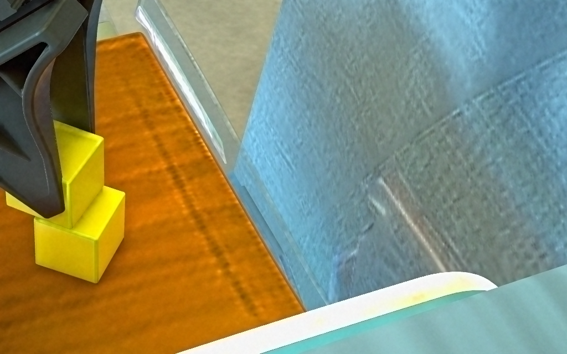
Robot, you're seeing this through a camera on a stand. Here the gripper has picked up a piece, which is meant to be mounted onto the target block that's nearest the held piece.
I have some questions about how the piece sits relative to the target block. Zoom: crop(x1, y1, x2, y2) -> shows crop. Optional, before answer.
crop(0, 110, 230, 340)
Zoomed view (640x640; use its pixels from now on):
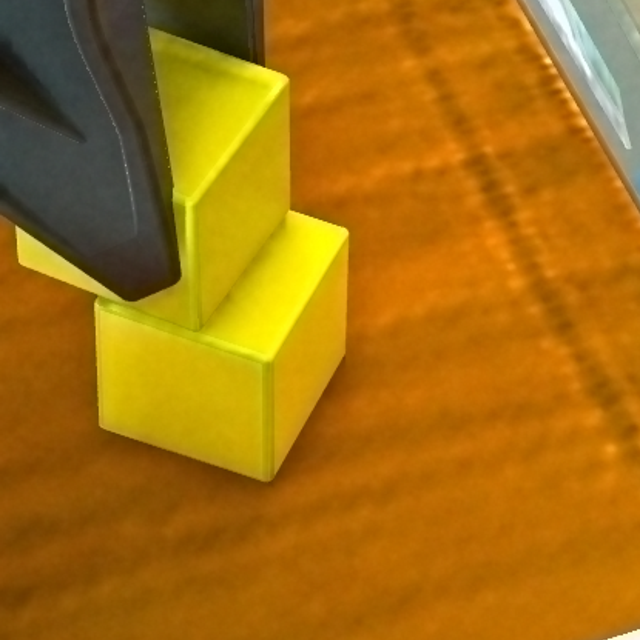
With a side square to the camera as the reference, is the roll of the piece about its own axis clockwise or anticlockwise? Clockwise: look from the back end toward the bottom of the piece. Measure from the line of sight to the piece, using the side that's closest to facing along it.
Clockwise
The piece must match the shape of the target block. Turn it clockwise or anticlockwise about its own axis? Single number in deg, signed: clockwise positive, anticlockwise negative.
-4
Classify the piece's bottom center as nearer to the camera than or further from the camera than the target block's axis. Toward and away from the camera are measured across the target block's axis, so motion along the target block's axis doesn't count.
Further
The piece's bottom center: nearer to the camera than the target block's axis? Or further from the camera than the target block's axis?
Further
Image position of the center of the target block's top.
(223,264)
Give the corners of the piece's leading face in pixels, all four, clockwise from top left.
(112,139), (292,208), (201,337), (15,265)
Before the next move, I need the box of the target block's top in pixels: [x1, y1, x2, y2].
[90, 170, 352, 363]
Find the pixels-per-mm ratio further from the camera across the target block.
4.9
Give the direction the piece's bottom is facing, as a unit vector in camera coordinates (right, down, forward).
[-0.09, 0.67, 0.74]
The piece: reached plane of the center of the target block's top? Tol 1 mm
Yes
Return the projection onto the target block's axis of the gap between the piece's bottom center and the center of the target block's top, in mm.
1.0
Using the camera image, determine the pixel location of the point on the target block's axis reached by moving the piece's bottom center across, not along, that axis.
(223,260)
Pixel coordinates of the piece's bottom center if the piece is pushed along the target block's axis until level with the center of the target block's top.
(156,240)
